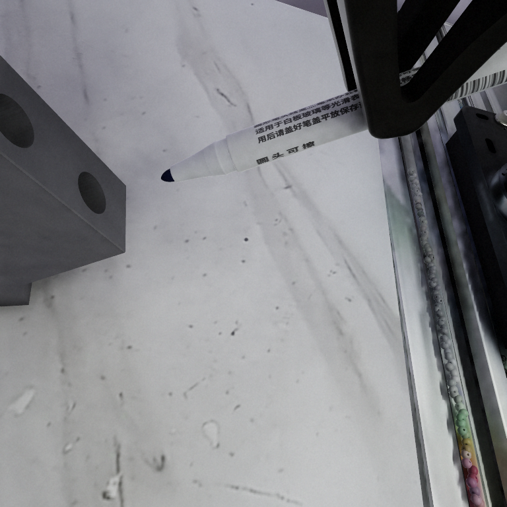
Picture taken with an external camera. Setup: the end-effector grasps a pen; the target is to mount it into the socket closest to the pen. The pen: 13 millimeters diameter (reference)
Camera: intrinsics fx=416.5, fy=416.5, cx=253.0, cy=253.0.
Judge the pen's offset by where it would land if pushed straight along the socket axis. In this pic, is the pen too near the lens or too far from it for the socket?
Too far
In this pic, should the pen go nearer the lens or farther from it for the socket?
Nearer
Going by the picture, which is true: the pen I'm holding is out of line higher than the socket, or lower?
lower
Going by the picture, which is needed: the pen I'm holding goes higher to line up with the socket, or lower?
higher
